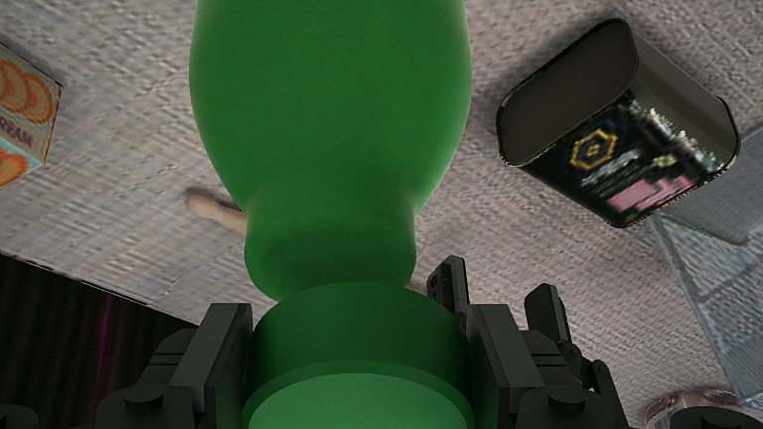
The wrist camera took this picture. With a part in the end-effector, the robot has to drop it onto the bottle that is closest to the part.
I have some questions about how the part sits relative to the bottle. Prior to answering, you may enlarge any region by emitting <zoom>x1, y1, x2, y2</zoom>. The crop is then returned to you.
<zoom>200, 49, 580, 429</zoom>
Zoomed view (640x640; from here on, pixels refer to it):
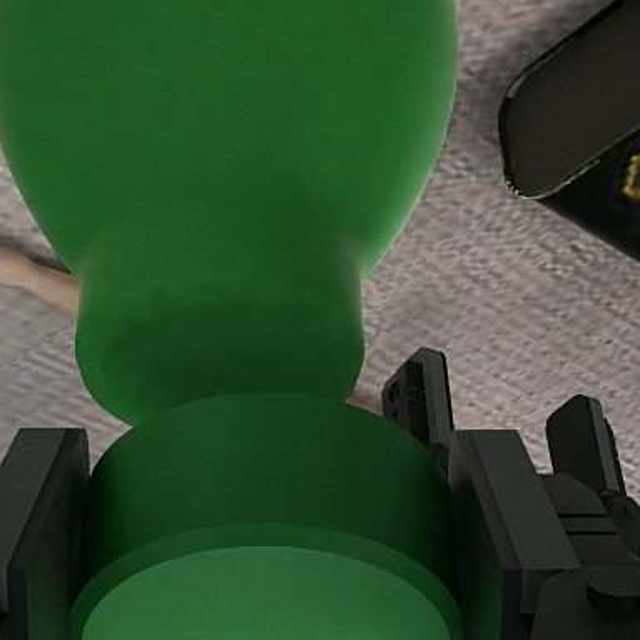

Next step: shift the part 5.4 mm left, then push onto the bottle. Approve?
No. Swing the part's back end 9 degrees to the far side, pivoting on its leading end. Then make that move, and push it straight on.

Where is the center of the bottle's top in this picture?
[220, 372]

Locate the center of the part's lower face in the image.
[268, 513]

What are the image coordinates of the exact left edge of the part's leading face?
[85, 511]

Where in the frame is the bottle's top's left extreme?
[76, 373]

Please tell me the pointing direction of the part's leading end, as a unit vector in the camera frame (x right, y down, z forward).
[0.00, -0.70, 0.72]

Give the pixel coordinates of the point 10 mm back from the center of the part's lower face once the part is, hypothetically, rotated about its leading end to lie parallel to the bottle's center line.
[270, 598]

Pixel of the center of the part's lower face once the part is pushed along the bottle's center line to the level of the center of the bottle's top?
[266, 372]
